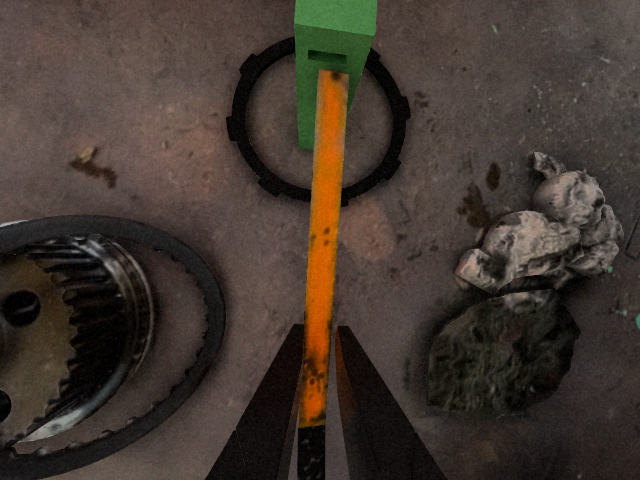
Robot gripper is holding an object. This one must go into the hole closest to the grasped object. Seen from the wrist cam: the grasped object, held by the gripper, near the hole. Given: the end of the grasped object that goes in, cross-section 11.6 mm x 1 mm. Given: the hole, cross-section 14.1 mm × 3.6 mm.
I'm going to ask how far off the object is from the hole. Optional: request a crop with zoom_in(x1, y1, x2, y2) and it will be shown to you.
zoom_in(290, 20, 440, 170)
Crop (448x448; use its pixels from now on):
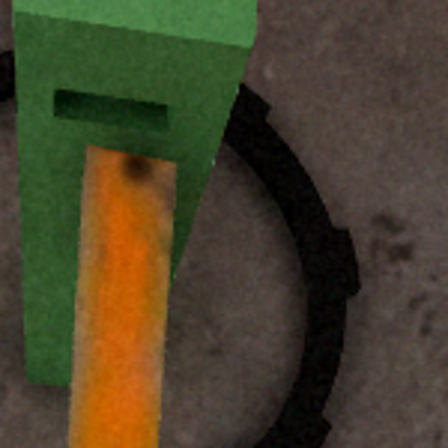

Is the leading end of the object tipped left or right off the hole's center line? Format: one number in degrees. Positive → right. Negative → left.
-1

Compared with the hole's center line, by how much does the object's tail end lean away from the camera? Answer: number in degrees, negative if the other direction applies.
+6

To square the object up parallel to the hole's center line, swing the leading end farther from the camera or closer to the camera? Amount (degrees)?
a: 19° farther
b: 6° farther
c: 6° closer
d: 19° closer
b

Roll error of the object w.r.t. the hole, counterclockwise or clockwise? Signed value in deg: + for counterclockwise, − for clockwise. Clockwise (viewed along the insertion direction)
-7

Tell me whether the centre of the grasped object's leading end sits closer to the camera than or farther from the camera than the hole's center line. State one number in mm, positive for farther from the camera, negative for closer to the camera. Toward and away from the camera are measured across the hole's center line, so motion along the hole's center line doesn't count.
+2.5

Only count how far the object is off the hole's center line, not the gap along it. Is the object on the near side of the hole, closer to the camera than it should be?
No

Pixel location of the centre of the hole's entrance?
(113, 111)

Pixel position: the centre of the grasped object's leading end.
(131, 155)

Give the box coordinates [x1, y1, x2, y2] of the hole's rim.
[52, 88, 176, 133]

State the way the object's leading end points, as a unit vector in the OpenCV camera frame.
[0.05, -1.00, -0.06]

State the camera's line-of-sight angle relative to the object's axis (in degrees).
54

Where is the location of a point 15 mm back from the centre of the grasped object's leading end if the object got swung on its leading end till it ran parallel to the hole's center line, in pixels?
(123, 274)

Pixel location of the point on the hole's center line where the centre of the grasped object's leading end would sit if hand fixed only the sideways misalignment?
(111, 135)

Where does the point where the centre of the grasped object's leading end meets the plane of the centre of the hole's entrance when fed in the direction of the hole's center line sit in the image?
(133, 132)
